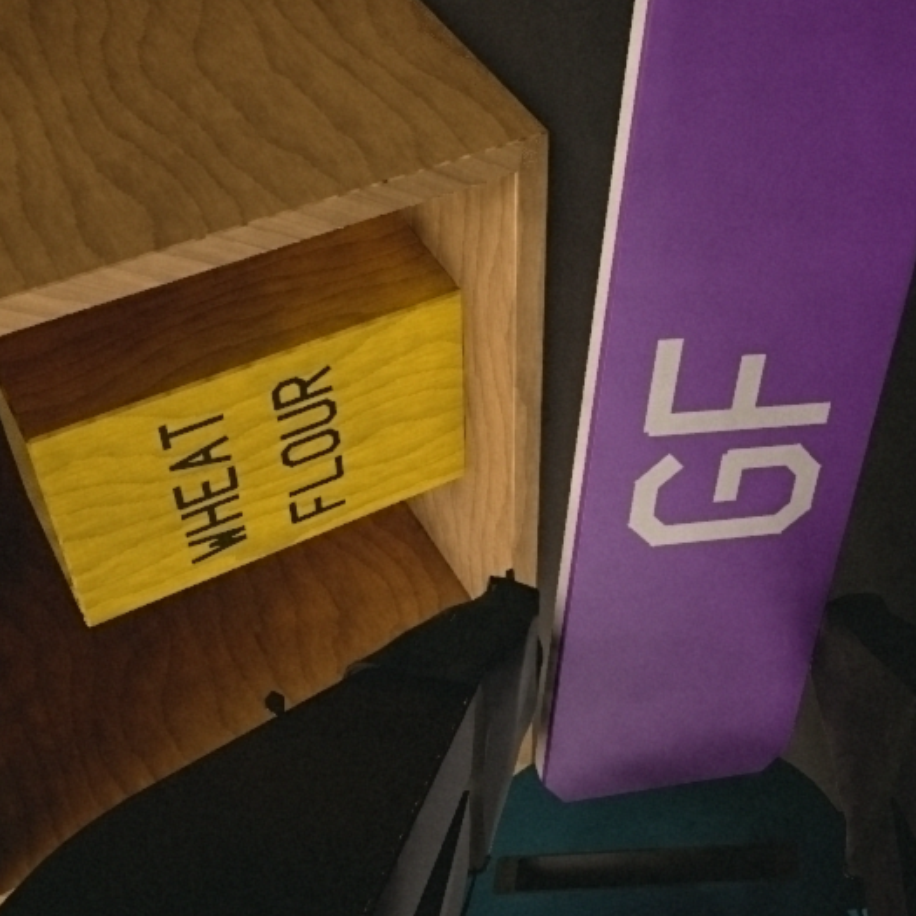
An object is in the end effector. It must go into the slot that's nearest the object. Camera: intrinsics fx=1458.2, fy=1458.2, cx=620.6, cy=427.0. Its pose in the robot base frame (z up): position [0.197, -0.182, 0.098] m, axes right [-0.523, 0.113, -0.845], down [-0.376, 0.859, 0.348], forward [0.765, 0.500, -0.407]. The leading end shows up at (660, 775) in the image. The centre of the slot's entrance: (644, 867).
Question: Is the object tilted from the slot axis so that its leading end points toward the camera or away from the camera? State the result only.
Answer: Away

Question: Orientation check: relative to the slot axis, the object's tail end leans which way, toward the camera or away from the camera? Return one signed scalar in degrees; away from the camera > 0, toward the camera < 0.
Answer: -4

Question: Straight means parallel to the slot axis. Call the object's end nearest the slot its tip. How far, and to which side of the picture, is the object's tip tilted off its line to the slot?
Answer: 13° to the left

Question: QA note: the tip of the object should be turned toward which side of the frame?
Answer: Right

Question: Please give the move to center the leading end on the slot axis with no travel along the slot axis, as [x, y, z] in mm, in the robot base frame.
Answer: [0.5, 0.0, 3.0]

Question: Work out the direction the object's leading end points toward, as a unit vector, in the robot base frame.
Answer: [0.17, 0.97, 0.18]

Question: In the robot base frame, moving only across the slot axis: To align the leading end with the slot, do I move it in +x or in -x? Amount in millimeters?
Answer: +x, 0.5 mm

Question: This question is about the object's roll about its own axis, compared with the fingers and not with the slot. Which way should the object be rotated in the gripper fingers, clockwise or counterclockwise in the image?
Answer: Clockwise

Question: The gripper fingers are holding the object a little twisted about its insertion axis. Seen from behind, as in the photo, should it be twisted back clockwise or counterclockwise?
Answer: Clockwise

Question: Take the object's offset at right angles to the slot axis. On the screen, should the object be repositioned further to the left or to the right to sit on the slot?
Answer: It should be repositioned further to the left.

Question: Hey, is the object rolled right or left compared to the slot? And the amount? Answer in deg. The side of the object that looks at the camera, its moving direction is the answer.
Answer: Right, 20 degrees

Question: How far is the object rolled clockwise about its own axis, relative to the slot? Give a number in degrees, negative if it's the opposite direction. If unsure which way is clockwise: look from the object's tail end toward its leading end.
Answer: -20

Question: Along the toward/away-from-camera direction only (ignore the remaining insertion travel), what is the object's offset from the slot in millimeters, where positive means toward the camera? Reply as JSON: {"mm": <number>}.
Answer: {"mm": -0.9}

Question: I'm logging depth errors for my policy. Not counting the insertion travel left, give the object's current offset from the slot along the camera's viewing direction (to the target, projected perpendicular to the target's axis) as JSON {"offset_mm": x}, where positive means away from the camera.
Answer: {"offset_mm": 0.9}
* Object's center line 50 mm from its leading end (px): (745, 346)
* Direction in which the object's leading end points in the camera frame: [-0.13, 0.83, 0.54]
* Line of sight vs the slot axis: 43 degrees
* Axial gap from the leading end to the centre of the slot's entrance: 11.6 mm
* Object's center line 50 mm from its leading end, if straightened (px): (600, 331)
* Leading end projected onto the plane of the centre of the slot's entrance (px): (671, 857)
